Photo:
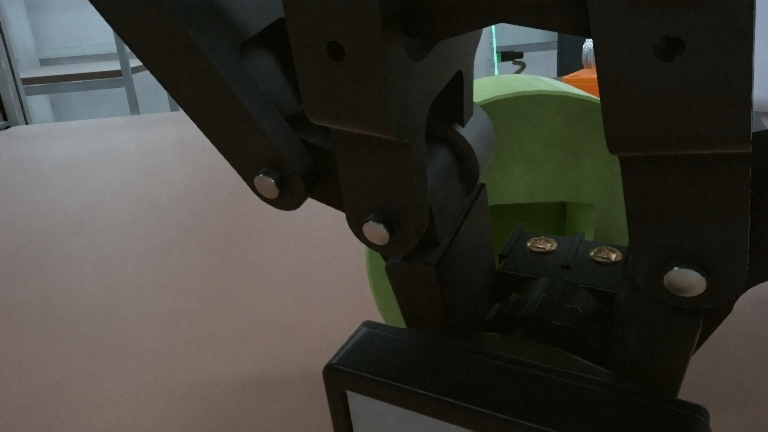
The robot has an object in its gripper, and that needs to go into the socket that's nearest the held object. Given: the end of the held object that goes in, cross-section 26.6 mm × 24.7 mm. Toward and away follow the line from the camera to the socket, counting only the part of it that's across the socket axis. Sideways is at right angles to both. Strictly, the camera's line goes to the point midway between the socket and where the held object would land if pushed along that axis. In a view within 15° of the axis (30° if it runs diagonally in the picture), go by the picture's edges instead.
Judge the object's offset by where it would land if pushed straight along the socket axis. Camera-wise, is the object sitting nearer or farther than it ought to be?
farther
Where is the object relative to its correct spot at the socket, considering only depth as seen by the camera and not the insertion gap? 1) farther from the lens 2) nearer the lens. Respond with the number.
1
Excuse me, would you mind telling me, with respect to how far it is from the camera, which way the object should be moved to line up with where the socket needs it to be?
Nearer the camera
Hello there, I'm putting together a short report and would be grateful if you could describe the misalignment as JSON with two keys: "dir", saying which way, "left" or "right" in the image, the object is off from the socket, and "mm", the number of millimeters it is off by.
{"dir": "right", "mm": 7.4}
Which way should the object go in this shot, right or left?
It should go left.
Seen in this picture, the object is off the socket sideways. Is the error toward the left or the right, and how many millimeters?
Toward the right, 7.4 mm
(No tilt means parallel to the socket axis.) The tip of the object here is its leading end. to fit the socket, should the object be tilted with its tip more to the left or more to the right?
left
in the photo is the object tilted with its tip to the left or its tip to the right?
right
